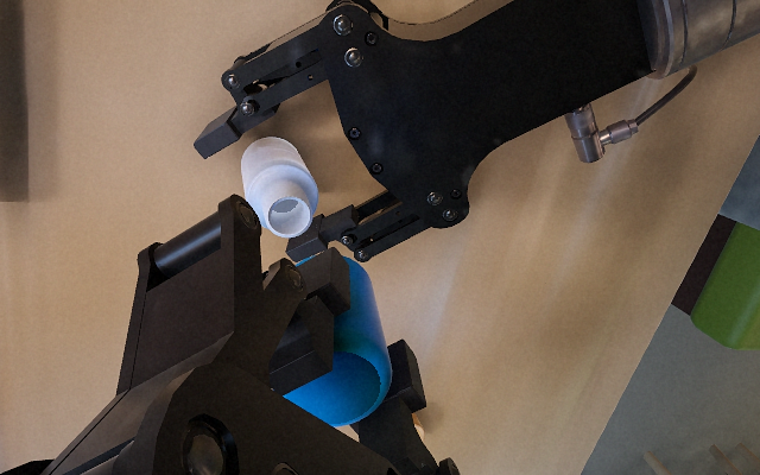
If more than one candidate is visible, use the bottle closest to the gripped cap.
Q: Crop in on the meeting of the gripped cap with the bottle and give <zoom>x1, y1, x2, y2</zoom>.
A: <zoom>100, 130, 440, 470</zoom>
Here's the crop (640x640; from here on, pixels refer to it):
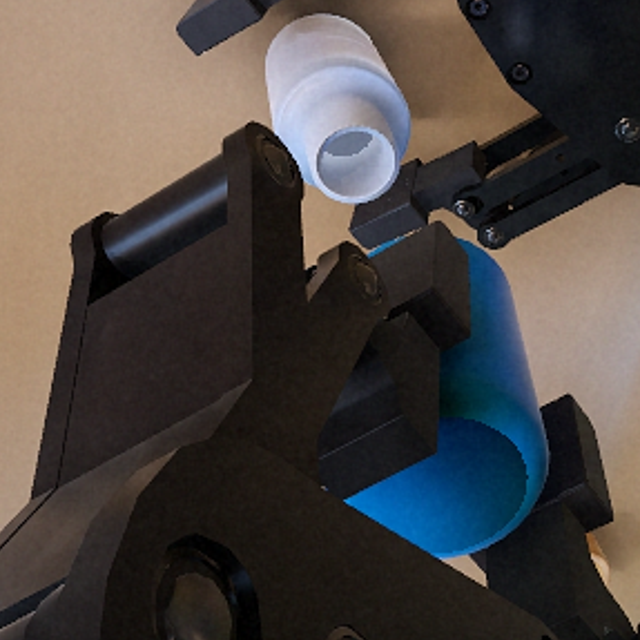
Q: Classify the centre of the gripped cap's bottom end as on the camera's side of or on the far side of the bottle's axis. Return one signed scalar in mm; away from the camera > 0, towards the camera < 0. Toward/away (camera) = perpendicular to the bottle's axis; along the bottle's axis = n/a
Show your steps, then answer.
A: Leading end at [427, 310], bottle at [355, 162]
Gap along the axis ≈ 35.7 mm
Pushed straight on, it lands at [388, 209]
Its miss has a component of 55.2 px away from the camera
Scale that way ≈ 4.99 px/mm
Offset = 55.2 / 4.99 = 11.1 mm
So: 11.1
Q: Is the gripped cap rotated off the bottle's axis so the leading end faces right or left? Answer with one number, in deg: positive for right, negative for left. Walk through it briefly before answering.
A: Leading end at [427, 310]
30 mm back along its center line: [436, 443]
If it were straight, that would be at [477, 439]
The difference has a component of 39.9 px left
At about 8.44 px/mm, that's 39.9 / 8.44 = 4.7 mm
Its back end leans asin(4.7 / 30) = 9° that way, so its leading end points right
So: 9
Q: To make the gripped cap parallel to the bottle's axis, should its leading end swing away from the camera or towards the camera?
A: Towards
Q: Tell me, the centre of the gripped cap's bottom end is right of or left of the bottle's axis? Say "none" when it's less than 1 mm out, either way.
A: Right
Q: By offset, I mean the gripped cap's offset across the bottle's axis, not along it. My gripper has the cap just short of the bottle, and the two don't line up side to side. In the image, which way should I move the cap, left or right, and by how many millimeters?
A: Left, 2.5 mm
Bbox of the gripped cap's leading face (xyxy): [339, 233, 512, 381]
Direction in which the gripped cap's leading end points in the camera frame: [-0.14, -0.42, 0.90]
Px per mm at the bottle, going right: 5.7
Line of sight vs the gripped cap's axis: 32 degrees
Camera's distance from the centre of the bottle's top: 16.0 cm
